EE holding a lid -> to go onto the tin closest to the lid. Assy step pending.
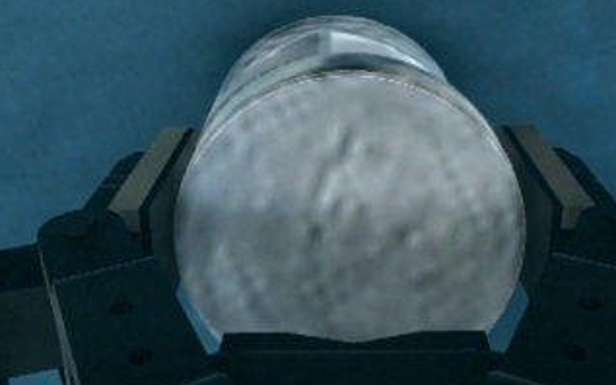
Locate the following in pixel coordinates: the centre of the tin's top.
(336, 199)

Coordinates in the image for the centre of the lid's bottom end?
(348, 214)

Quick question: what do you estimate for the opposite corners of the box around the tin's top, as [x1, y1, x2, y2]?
[188, 55, 486, 327]

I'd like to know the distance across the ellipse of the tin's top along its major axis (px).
301

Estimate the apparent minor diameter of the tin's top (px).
269

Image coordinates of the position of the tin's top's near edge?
(332, 53)

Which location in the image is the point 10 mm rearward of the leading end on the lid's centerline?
(349, 236)

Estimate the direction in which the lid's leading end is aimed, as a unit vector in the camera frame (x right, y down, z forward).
[0.00, -0.22, 0.98]

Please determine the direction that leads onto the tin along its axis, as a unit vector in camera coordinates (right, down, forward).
[-0.01, -0.30, 0.96]

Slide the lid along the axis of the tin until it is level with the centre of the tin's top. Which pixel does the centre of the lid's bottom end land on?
(348, 200)

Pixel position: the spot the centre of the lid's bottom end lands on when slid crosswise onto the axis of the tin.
(336, 213)

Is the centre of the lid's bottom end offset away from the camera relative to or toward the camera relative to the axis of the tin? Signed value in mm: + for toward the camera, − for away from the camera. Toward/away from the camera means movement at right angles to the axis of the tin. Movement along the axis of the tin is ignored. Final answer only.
0

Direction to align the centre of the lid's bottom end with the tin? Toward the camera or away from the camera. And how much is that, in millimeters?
0 mm

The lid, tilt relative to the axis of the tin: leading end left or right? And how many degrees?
0 degrees

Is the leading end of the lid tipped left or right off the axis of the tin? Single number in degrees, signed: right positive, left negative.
0

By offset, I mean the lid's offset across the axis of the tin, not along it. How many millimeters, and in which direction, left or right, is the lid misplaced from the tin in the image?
2 mm, right

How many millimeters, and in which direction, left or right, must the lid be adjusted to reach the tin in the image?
2 mm, left

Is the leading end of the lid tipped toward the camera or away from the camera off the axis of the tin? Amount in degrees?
5 degrees away
